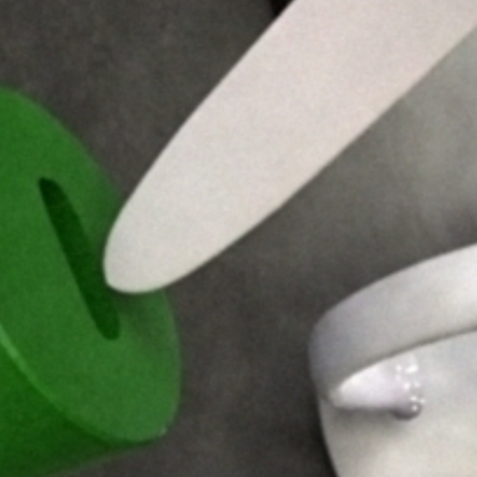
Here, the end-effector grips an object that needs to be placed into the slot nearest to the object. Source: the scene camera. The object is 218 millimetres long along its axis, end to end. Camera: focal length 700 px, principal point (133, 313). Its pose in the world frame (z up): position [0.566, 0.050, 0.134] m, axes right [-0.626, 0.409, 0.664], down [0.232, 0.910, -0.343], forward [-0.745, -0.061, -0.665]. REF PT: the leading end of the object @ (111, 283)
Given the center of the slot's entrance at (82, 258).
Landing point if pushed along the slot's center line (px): (105, 286)
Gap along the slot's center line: 1.0 mm
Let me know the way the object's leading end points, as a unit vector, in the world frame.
[0.28, 0.29, -0.92]
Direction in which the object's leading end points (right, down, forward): [-0.66, 0.64, 0.39]
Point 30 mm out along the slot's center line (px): (327, 126)
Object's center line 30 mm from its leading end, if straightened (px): (356, 159)
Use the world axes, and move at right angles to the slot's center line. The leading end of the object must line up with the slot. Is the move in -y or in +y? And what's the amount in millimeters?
-y, 3.8 mm
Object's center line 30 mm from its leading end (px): (306, 86)
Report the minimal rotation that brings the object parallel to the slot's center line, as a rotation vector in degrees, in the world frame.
[-16, -2, -5]
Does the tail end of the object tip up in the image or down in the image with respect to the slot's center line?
Up
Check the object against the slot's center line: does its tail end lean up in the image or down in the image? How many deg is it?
Up, 17°
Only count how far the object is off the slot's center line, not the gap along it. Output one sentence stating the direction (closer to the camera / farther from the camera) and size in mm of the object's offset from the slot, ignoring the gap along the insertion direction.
The object is 1.9 mm farther from the camera.
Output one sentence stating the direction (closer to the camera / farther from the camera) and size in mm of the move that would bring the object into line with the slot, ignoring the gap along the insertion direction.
Move it 1.9 mm closer to the camera.
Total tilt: 17°
